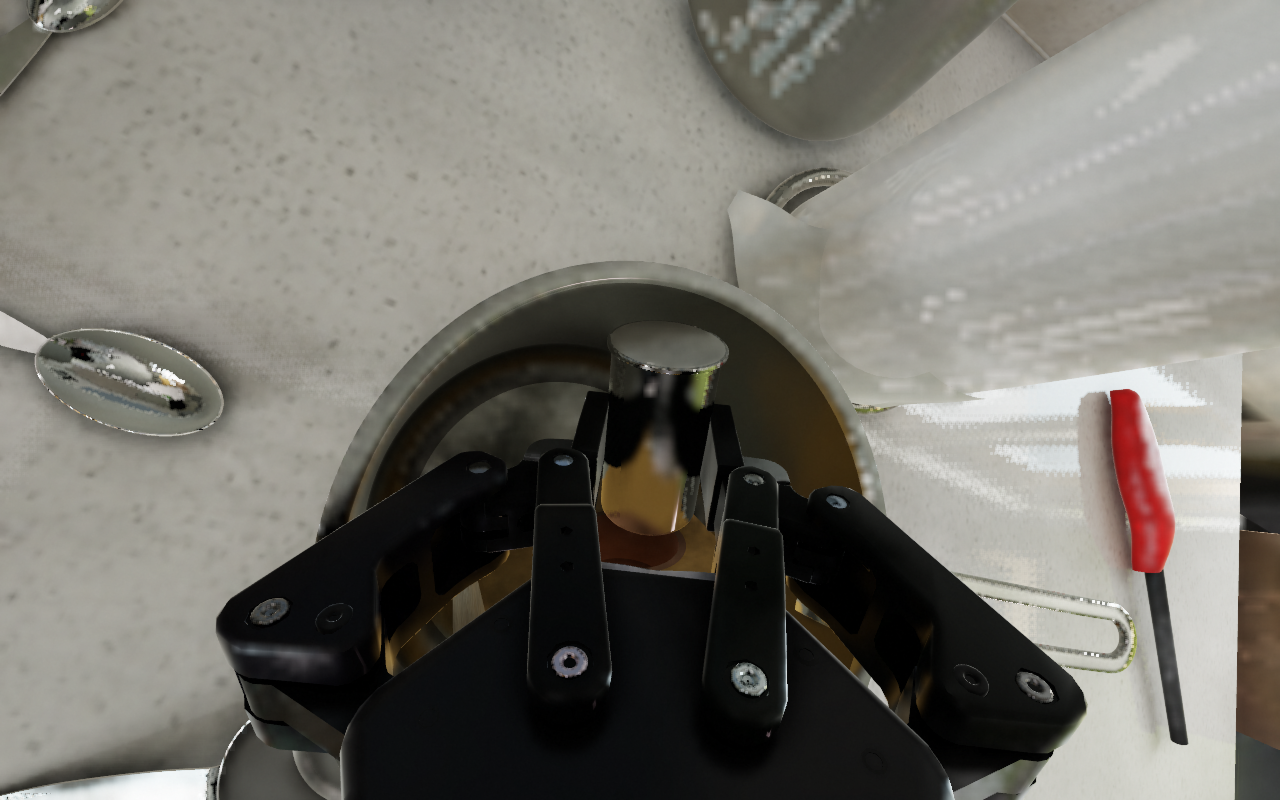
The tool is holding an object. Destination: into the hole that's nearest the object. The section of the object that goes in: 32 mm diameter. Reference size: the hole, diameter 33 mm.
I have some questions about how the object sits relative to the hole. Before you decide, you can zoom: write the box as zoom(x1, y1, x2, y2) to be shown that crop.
zoom(440, 250, 830, 640)
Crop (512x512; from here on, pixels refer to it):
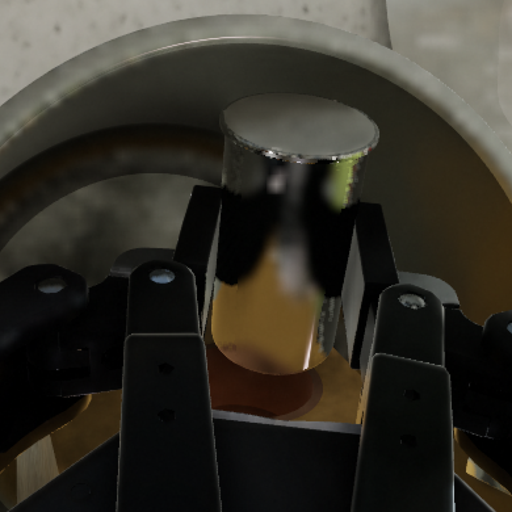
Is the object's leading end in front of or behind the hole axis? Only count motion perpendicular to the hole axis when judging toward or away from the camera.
Behind
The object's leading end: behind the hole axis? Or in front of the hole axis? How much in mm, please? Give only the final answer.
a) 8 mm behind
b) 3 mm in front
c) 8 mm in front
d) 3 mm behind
a
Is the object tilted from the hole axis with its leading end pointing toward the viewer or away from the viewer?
Away
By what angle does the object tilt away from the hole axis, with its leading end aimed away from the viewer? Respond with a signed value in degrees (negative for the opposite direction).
12
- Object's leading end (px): [272, 333]
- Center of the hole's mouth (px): [248, 378]
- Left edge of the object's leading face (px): [211, 326]
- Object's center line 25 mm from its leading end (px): [282, 254]
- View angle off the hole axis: 58°
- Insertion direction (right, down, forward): [-0.11, 0.95, 0.30]
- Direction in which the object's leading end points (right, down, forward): [-0.09, 0.87, 0.49]
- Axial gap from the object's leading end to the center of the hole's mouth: 9 mm
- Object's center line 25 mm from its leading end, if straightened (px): [283, 244]
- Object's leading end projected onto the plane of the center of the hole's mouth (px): [268, 363]
